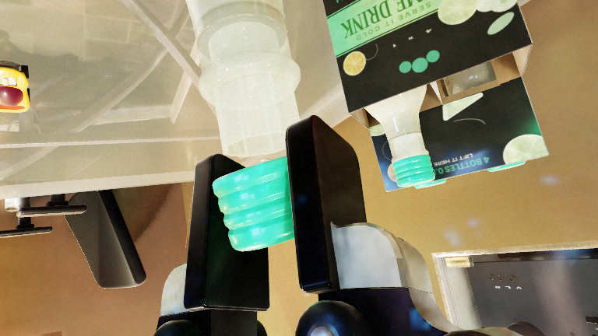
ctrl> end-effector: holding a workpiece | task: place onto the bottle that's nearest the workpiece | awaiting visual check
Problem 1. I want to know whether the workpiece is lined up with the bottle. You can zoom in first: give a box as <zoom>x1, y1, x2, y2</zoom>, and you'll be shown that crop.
<zoom>150, 80, 350, 280</zoom>
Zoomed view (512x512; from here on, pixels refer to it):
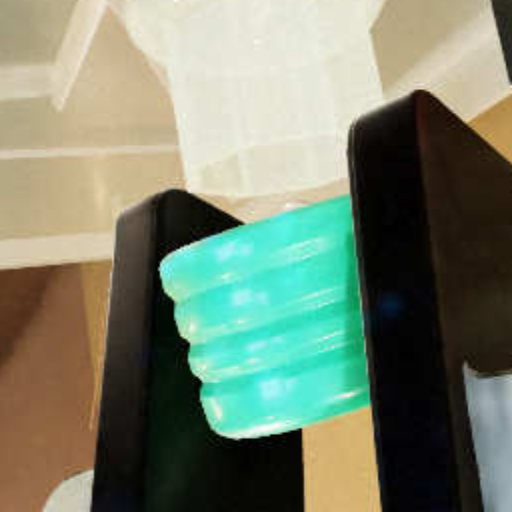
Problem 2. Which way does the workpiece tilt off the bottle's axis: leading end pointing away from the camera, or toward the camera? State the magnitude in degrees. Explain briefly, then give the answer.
If it were straight, the workpiece would be seen about 78° from end-on
It's seen about 87° from end-on
Its rear end leans 87 - 78 = 9° away from the camera, so its leading end points toward the camera
Final answer: toward, 9°
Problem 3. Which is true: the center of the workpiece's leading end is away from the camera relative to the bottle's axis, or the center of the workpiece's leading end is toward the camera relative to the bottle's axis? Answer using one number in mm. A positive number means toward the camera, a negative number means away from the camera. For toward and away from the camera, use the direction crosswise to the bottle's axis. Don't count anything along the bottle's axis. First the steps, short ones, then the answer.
Leading end at (288, 219), bottle at (287, 166)
Gap along the axis ≈ 4.5 mm
Pushed straight on, it lands at (280, 174)
Its miss has a component of 6.3 px away from the camera
Scale that way ≈ 2.76 px/mm
Offset = 6.3 / 2.76 = 2.3 mm
Final answer: -2.3
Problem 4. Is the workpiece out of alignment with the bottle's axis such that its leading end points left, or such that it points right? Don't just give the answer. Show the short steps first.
Leading end at (288, 219)
10 mm back along its center line: (320, 319)
If it were straight, that would be at (307, 322)
The difference has a component of 13.7 px right
At about 10.67 px/mm, that's 13.7 / 10.67 = 1.3 mm
Its rear end leans asin(1.3 / 10) = 7° that way, so its leading end points left
Final answer: left
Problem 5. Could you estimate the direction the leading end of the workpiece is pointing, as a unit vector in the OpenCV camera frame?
[-0.31, -0.95, 0.02]
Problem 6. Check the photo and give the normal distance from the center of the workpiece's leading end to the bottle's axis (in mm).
2.4 mm
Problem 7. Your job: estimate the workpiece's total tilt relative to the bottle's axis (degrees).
11°
